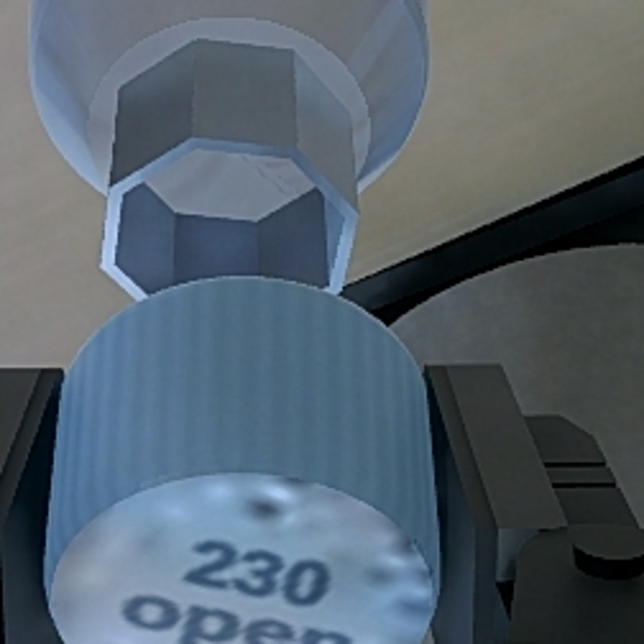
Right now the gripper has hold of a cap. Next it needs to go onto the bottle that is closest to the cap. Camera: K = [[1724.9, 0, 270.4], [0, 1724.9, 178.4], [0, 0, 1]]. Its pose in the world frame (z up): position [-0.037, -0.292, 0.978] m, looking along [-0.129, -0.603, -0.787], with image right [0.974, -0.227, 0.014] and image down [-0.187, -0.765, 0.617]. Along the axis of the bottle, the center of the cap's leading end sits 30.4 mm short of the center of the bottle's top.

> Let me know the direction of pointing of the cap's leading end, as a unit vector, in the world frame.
[0.01, -0.02, -1.00]
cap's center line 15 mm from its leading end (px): [243, 538]
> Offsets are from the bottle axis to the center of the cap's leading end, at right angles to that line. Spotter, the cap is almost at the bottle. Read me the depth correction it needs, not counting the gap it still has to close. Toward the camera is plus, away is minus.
-5.1 mm
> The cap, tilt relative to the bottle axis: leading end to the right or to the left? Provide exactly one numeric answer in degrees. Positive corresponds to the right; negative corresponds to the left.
1
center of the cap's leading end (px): [244, 412]
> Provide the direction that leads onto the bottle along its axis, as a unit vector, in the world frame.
[0.00, 0.00, -1.00]
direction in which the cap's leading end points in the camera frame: [0.00, -0.60, 0.80]
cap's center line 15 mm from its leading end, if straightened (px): [245, 540]
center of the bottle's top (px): [228, 241]
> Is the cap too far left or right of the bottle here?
right
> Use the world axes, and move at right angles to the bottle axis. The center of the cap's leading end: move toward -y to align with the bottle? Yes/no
yes
